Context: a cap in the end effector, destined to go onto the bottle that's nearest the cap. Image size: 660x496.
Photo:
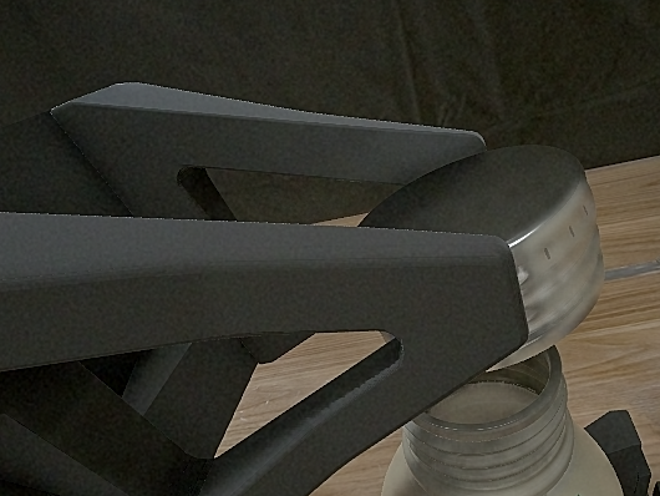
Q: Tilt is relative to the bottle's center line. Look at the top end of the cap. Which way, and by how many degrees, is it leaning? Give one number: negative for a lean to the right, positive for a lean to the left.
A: +11°

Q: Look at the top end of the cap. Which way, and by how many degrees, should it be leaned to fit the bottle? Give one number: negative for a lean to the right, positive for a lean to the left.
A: -11°

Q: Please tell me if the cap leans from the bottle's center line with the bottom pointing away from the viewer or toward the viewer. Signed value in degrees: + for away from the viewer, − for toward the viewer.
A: 1

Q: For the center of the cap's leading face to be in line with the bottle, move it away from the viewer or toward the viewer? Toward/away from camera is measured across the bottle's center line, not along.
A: toward

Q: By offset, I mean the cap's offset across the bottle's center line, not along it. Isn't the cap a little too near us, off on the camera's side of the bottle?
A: No
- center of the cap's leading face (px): (484, 291)
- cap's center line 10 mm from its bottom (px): (467, 242)
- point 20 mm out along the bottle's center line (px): (460, 278)
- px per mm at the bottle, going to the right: 5.1
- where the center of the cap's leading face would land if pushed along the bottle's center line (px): (493, 359)
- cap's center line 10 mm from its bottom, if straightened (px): (478, 239)
